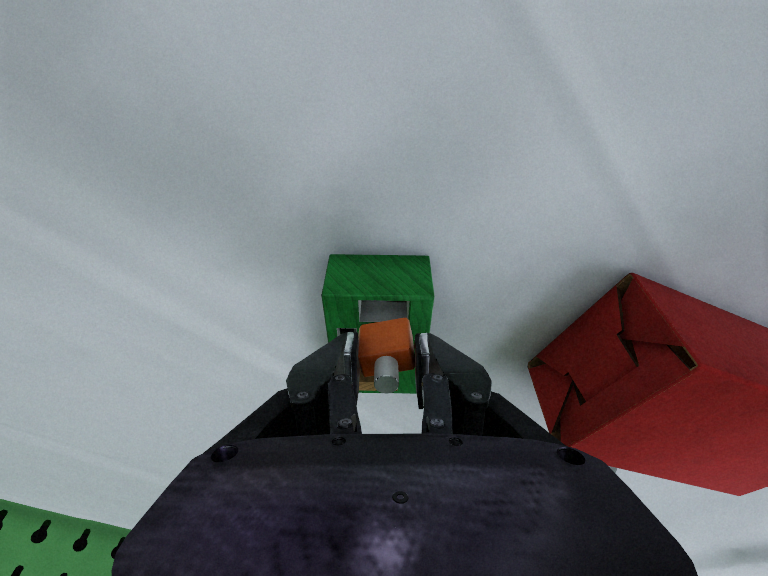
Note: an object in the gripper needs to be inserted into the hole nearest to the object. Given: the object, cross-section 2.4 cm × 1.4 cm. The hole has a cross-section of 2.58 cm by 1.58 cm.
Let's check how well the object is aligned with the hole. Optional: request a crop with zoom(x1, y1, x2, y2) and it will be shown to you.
zoom(310, 250, 500, 440)
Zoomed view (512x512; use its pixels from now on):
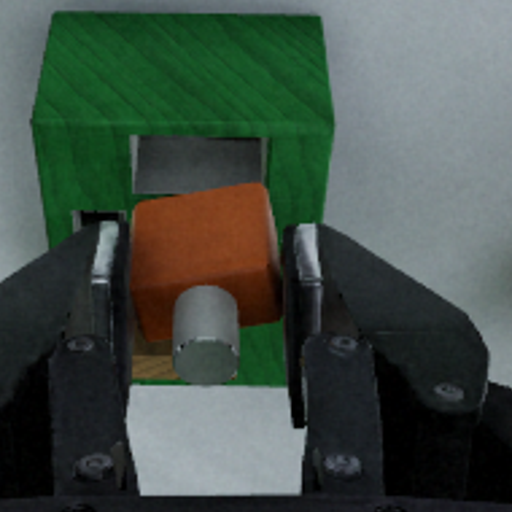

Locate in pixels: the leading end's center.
x=205, y=217

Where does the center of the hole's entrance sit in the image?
x=198, y=169

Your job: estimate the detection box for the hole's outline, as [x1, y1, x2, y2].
[128, 137, 269, 199]

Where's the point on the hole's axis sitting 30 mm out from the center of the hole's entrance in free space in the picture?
x=196, y=294

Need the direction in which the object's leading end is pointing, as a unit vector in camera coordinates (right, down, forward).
[0.00, -0.50, 0.87]

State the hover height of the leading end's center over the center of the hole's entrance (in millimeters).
15.9 mm

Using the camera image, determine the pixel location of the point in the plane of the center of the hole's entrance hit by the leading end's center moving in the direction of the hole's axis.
x=205, y=154

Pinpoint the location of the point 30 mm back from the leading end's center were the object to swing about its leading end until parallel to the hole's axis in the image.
x=203, y=361

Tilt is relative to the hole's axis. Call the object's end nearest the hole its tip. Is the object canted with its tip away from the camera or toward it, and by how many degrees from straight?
Tip away from the camera, 12°

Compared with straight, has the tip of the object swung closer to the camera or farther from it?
farther

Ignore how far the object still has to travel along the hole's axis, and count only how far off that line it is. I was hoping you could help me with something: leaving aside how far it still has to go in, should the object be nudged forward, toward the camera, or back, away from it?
back

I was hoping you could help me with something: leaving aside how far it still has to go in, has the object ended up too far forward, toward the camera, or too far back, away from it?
forward

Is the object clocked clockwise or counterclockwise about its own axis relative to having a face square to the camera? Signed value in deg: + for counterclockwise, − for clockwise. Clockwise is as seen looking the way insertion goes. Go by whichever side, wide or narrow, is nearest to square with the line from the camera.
11

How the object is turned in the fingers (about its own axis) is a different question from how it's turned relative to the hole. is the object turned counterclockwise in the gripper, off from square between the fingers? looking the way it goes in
yes

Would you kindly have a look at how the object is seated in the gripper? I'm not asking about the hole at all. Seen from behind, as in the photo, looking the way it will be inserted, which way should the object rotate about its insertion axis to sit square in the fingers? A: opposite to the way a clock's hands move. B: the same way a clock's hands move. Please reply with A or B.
B

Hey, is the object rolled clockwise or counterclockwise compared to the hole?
counterclockwise

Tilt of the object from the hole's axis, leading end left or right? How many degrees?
left, 1°
